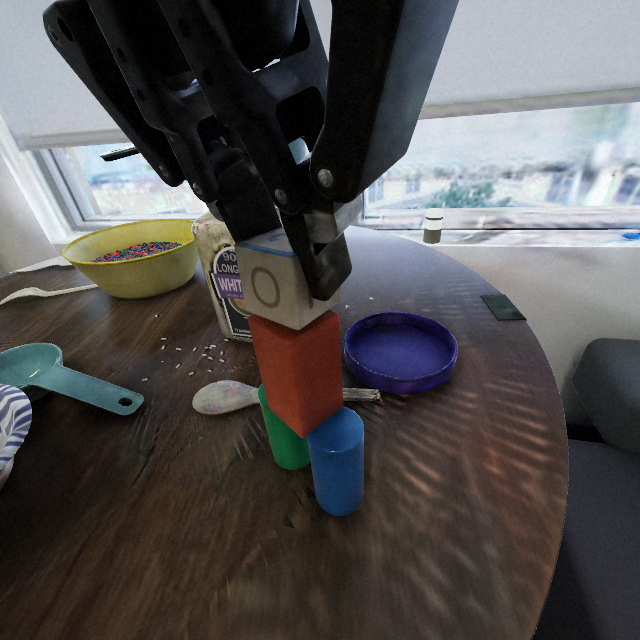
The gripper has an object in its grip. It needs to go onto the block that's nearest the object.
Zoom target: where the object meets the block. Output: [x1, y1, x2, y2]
[190, 170, 380, 360]
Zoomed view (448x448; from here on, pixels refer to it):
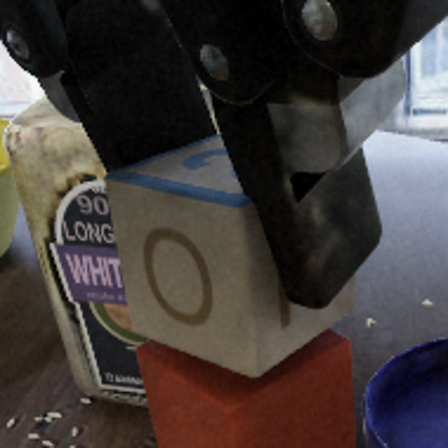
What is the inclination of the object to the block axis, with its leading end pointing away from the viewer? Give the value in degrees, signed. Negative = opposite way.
-2.5
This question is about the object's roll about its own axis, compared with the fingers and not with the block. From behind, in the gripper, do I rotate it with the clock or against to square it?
with
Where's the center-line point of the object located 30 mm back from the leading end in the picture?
[230, 164]
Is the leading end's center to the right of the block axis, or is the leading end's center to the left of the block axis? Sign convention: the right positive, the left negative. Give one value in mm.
1
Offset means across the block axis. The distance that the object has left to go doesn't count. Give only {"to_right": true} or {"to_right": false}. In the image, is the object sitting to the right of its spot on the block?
{"to_right": true}
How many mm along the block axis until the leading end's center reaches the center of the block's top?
2 mm
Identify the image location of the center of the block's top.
[241, 341]
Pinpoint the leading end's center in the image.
[246, 322]
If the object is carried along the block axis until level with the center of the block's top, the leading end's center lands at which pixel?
[247, 333]
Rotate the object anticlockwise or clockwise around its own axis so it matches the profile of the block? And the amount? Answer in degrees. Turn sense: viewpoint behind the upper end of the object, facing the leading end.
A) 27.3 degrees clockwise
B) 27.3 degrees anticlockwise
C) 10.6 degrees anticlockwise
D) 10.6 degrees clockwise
D
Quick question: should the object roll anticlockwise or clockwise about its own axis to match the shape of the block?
clockwise
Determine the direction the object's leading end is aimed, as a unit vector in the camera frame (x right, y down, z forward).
[0.05, 0.86, 0.51]
